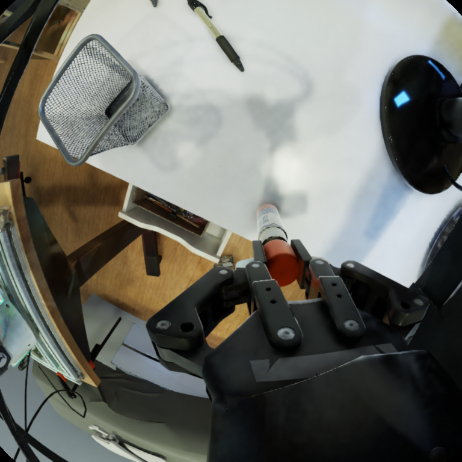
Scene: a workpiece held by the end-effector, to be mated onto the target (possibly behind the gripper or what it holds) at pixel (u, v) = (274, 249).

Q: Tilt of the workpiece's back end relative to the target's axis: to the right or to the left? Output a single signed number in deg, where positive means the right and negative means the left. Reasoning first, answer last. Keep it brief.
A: Leading end at [276, 255]
20 mm back along its center line: [280, 268]
If it were straight, that would be at [278, 268]
The difference has a component of 2.2 px to the right
At about 1.43 px/mm, that's 2.2 / 1.43 = 1.5 mm
Its back end leans asin(1.5 / 20) = 4° that way, so its leading end points to the left
Final answer: 4
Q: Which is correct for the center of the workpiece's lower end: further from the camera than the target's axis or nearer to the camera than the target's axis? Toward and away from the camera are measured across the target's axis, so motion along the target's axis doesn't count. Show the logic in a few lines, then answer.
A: Leading end at [276, 255], target at [274, 249]
Gap along the axis ≈ 8.2 mm
Pushed straight on, it lands at [275, 250]
Its miss has a component of 1.7 px further from the camera
Scale that way ≈ 1.1 px/mm
Offset = 1.7 / 1.1 = 1.5 mm
Final answer: further
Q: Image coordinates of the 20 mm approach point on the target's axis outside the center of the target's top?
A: [277, 261]
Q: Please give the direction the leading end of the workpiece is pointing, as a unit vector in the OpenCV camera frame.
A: [0.02, -0.34, 0.94]
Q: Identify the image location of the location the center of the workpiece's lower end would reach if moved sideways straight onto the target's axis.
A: [275, 253]
